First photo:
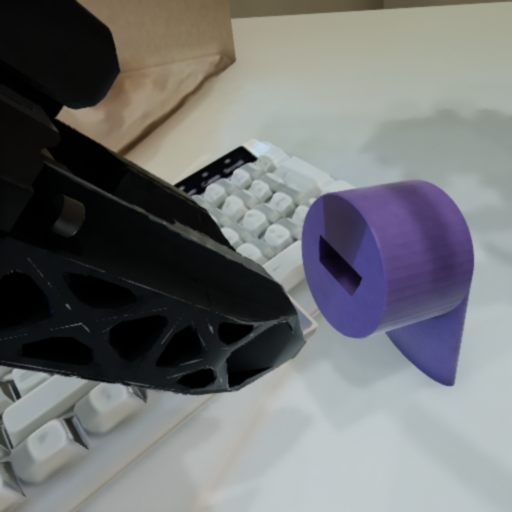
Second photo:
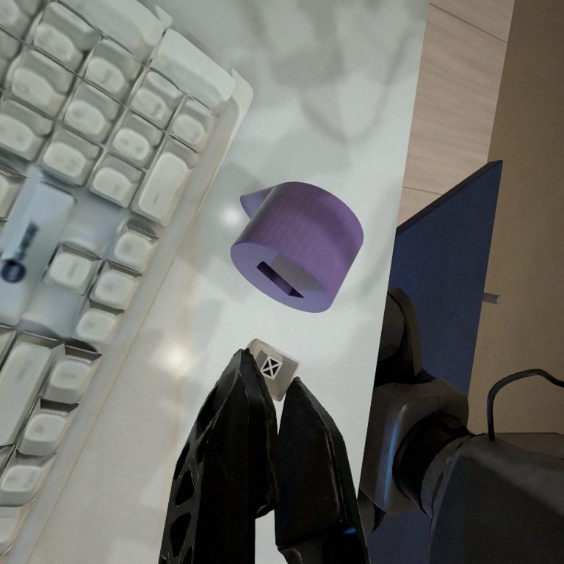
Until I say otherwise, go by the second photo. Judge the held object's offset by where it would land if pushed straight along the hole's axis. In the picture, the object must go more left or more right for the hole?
More left
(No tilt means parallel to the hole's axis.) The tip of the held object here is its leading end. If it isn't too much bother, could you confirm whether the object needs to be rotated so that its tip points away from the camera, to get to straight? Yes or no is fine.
Yes
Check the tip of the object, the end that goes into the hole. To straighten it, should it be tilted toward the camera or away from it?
Away from it
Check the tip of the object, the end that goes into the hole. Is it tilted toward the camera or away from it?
Toward the camera
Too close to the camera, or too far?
Too far.
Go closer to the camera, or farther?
Closer.
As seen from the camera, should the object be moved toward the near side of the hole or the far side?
near
